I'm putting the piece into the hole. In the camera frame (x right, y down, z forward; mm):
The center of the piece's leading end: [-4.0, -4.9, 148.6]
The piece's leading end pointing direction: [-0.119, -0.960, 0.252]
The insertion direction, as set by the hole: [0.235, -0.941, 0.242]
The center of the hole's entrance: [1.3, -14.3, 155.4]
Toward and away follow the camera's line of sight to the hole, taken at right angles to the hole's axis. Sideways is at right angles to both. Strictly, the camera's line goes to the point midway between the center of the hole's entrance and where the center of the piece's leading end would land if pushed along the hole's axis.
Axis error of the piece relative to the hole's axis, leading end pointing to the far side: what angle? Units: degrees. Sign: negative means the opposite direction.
2.1
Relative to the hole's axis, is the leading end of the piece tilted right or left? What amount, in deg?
20.4° left
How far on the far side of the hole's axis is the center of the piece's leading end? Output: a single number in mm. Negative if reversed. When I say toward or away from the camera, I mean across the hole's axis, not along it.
-4
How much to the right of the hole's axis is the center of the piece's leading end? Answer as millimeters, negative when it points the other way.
-3
